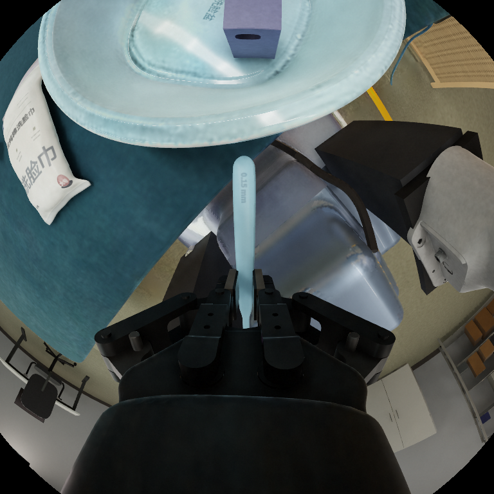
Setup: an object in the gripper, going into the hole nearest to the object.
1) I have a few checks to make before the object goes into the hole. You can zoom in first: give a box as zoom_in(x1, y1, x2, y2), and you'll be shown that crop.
zoom_in(80, 0, 380, 300)
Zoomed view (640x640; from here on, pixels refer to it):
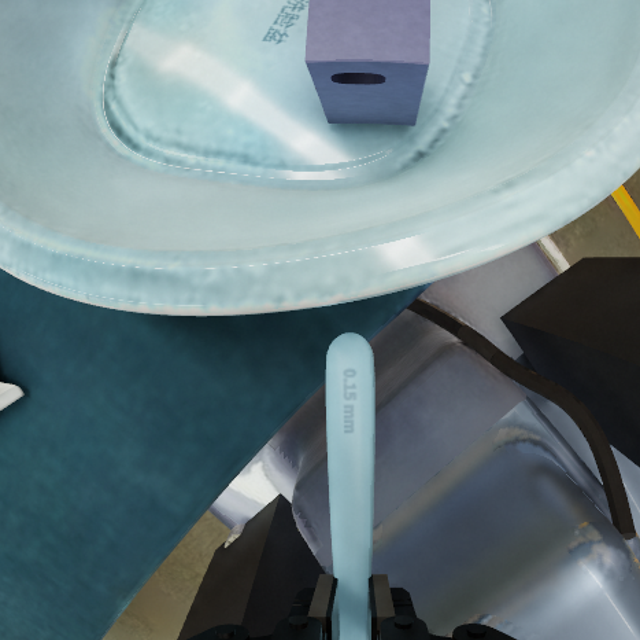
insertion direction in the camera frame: [0.03, -0.86, -0.51]
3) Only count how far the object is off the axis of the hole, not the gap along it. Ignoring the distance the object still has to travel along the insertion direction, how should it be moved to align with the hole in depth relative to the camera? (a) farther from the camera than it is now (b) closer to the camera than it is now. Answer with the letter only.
a
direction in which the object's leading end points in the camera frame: [0.02, -0.96, -0.28]
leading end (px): (350,332)
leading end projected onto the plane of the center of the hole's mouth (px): (359,76)
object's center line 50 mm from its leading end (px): (348,489)
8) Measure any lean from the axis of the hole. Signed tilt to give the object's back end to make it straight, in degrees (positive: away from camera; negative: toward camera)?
+14°
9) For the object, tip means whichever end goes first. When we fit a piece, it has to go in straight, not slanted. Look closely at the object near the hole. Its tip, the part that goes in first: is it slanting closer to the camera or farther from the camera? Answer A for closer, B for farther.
B
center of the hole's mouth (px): (358,78)
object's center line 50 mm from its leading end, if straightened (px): (346,478)
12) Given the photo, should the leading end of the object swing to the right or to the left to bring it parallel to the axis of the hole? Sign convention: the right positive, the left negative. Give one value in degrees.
1
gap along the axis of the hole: 86.5 mm
